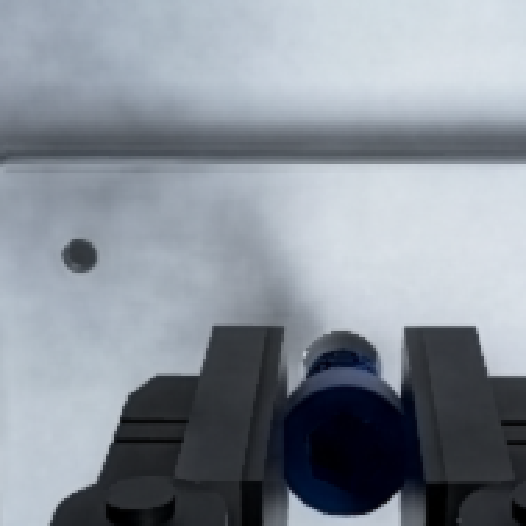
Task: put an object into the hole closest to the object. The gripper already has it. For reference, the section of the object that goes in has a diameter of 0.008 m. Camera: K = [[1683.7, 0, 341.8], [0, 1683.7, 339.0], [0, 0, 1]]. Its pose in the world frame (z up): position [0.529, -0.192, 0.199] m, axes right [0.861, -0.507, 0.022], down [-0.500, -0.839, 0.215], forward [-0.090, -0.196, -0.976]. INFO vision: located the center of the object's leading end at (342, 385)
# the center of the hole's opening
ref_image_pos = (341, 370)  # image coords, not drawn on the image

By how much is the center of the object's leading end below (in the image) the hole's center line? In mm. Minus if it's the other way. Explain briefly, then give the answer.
Leading end at (342, 385), hole at (341, 370)
Gap along the axis ≈ 8.6 mm
Pushed straight in, it lands at (340, 367)
Its miss has a component of 3.7 px toward the top of the picture
Scale that way ≈ 8.63 px/mm
Offset = 3.7 / 8.63 = 0.4 mm
So: -0.4

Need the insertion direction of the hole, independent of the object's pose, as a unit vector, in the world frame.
[0.00, 0.00, -1.00]

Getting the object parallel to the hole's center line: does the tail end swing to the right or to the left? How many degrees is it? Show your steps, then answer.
Leading end at (342, 385)
20 mm back along its center line: (344, 430)
If it were straight, that would be at (346, 435)
The difference has a component of 2.7 px to the left
At about 10.41 px/mm, that's 2.7 / 10.41 = 0.3 mm
Its tail end leans asin(0.3 / 20) = 1° that way, so its leading end points to the right
So: right, 1 degree

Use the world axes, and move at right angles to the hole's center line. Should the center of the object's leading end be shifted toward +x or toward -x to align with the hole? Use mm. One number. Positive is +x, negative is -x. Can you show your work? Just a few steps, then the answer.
Move to the right ≈ 0.1 mm, along [0.86, -0.51, 0.00]
Move toward the bottom of the picture ≈ 0.4 mm, along [-0.51, -0.86, 0.00]
x: 0.1 × 0.86 + 0.4 × -0.51 = -0.1 mm
So: -0.1

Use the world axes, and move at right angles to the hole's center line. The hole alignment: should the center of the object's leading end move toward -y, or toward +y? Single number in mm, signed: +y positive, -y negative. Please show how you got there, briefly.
Move to the right ≈ 0.1 mm, along [0.86, -0.51, 0.00]
Move toward the bottom of the picture ≈ 0.4 mm, along [-0.51, -0.86, 0.00]
y: 0.1 × -0.51 + 0.4 × -0.86 = -0.4 mm
So: -0.4

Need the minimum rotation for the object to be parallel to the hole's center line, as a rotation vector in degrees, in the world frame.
[2, 0, 0]

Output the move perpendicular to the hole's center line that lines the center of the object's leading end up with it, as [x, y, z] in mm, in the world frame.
[-0.1, -0.4, 0.0]

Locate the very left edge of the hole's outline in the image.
(301, 370)

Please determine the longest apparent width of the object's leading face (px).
75 px

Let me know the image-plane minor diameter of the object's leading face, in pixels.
72 px

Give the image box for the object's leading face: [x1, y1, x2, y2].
[304, 348, 379, 422]

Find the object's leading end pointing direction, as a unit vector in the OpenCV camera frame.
[-0.01, -0.19, 0.98]
